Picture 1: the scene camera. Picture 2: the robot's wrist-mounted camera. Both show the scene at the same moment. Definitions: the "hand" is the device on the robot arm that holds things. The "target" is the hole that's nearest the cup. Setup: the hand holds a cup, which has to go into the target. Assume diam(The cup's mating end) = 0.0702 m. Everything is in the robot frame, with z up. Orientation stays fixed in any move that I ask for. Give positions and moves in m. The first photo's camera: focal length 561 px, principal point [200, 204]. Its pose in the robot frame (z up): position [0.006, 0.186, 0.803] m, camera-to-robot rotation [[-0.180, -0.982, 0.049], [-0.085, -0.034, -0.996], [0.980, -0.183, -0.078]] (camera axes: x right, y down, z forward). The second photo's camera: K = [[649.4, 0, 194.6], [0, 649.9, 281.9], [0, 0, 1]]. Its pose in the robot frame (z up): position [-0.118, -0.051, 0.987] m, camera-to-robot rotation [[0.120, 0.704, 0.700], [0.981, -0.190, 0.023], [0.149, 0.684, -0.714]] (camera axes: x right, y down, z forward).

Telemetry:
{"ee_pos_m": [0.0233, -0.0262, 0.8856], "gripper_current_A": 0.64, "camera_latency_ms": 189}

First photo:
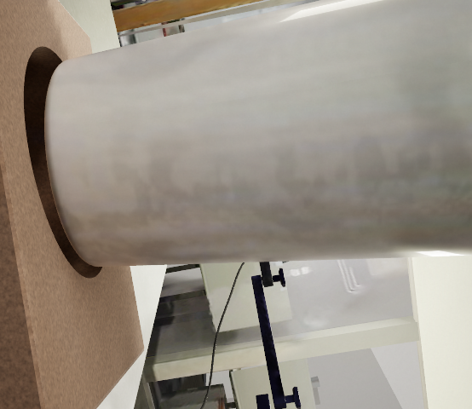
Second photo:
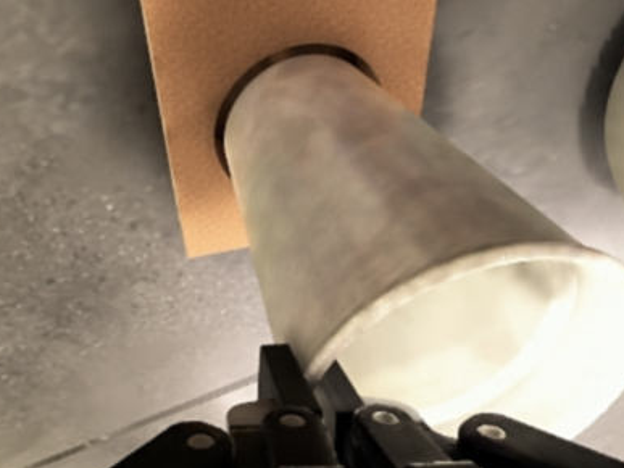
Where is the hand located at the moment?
[0.0233, -0.0262, 0.8856]
